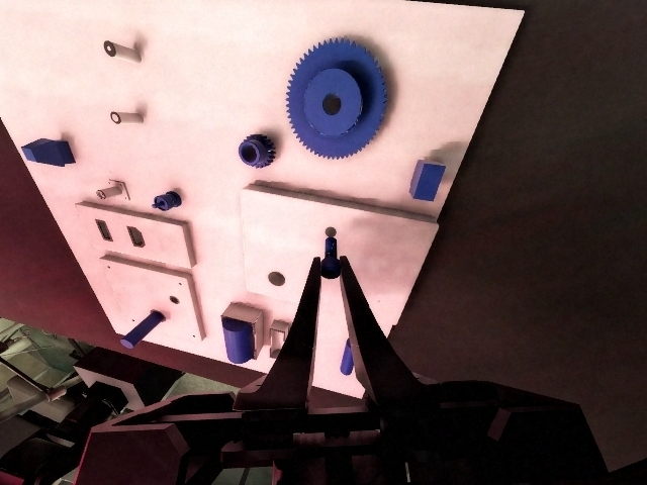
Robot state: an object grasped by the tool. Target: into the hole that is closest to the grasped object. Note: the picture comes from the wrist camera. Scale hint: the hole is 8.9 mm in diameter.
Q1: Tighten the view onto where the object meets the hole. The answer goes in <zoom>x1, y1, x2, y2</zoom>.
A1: <zoom>270, 190, 380, 300</zoom>
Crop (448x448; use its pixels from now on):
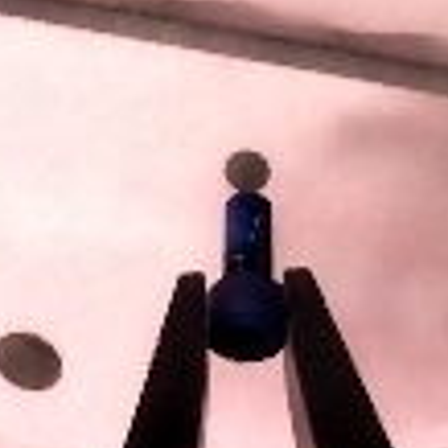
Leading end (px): x=248, y=206
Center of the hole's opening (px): x=247, y=171
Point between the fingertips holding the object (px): x=236, y=279
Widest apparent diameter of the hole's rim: 47 px
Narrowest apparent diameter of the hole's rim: 41 px
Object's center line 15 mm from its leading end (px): x=247, y=271
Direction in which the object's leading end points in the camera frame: [0.03, -0.70, 0.71]
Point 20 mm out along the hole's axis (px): x=230, y=220
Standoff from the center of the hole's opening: 18.1 mm
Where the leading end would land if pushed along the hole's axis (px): x=262, y=163
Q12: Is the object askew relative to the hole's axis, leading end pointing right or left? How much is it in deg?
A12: 12 deg left
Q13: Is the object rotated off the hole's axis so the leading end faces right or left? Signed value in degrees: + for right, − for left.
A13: -12
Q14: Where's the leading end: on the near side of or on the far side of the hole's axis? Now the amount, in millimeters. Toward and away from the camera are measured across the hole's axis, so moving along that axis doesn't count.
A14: 2.7 mm to the near side
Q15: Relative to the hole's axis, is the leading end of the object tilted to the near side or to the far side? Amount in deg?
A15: 14 deg to the near side
